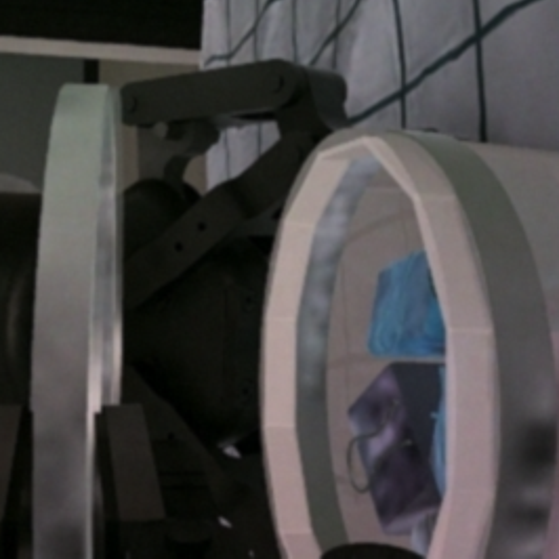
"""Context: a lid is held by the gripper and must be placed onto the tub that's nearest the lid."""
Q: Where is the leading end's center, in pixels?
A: x=113, y=374
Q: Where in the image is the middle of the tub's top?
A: x=338, y=382
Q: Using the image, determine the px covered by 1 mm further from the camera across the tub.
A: 1.9
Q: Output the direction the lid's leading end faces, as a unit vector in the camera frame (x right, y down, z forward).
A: [1.00, 0.02, -0.03]
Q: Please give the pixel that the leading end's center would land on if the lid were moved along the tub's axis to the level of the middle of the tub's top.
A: x=352, y=379
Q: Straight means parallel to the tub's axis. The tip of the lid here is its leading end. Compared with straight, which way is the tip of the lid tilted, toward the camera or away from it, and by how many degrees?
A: Toward the camera, 12°
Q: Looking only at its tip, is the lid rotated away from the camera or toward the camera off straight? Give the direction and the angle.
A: Toward the camera, 12°
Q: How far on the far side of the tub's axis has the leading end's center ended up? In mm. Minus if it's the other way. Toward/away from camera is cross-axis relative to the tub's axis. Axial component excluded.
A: -7.2
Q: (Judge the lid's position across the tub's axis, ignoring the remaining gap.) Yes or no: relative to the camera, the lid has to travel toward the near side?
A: No
